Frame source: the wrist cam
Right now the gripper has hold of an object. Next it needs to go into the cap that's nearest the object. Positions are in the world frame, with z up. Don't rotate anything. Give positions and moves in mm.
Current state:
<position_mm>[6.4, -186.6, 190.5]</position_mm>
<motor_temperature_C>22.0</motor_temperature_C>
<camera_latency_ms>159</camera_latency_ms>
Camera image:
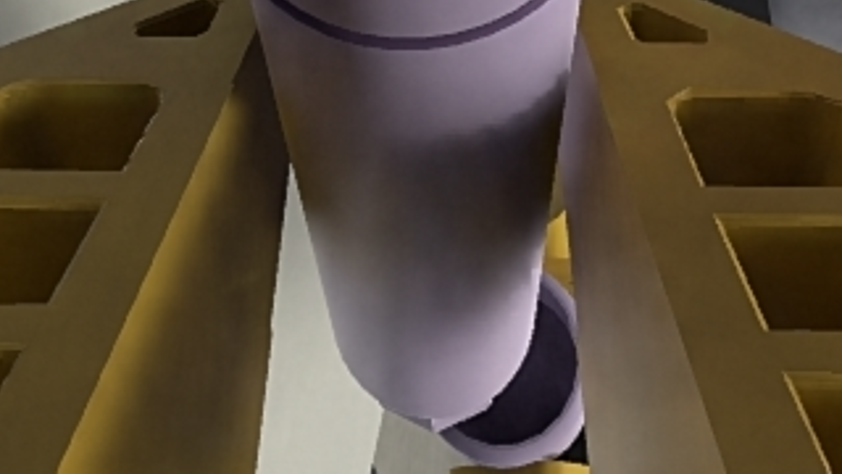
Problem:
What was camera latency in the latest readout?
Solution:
159 ms
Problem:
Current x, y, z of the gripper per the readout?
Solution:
[6.4, -186.6, 190.5]
